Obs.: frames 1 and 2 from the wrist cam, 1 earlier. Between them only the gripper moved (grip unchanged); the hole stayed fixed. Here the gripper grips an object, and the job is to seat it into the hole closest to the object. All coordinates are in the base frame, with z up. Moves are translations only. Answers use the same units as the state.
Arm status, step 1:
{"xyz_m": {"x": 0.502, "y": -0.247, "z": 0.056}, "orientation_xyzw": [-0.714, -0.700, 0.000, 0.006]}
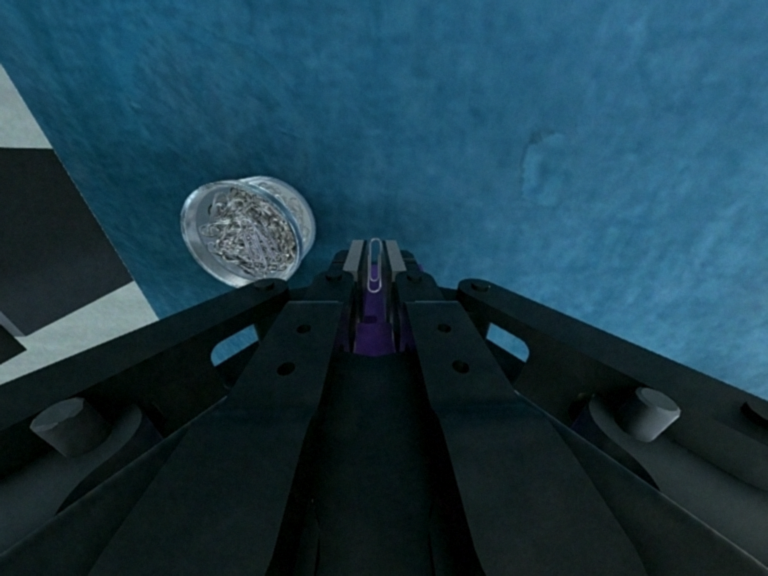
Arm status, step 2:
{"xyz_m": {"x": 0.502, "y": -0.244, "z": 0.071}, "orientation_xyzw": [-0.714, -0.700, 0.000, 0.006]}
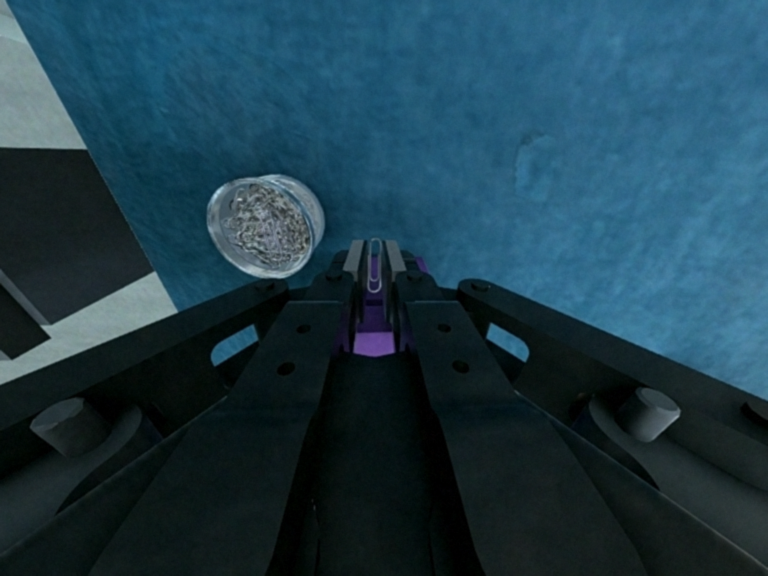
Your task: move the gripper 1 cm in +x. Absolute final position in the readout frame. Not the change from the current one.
{"x": 0.512, "y": -0.244, "z": 0.071}
